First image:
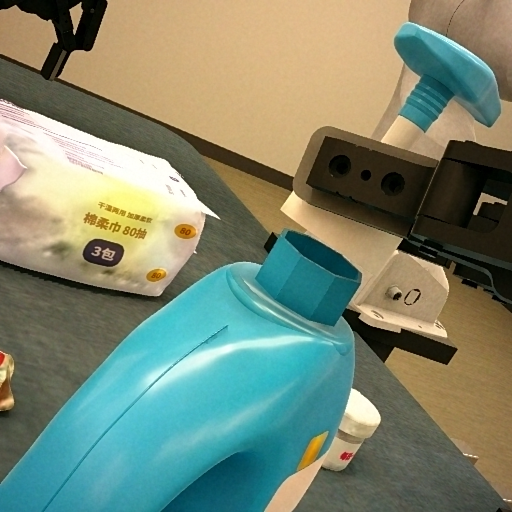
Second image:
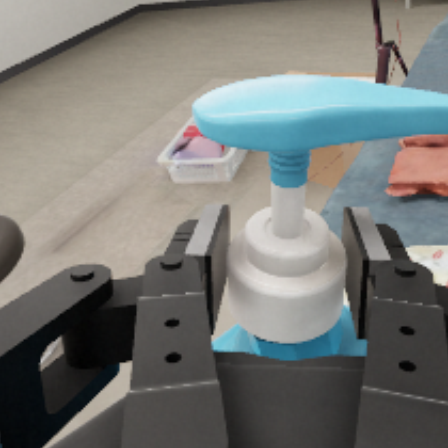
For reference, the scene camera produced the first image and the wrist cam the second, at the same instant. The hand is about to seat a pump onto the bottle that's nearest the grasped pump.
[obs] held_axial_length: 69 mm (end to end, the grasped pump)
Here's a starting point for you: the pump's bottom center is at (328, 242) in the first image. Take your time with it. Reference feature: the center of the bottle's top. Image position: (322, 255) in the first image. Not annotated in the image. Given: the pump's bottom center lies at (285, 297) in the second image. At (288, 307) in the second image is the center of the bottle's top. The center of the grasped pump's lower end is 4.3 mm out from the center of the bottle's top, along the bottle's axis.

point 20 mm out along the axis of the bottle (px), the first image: (356, 199)
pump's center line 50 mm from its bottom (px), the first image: (425, 104)
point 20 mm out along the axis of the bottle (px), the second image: (276, 259)
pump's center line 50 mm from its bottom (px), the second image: (289, 155)
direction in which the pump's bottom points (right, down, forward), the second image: [0.01, 0.86, 0.51]
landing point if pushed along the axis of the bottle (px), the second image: (287, 307)
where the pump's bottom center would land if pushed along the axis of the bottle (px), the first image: (321, 254)

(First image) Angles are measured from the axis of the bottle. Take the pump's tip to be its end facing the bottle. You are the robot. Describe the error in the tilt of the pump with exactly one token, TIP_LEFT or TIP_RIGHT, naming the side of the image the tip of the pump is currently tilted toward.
TIP_LEFT

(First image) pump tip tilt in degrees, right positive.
-4

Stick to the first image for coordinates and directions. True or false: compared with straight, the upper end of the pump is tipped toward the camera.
False

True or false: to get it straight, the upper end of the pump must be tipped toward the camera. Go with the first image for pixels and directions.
True
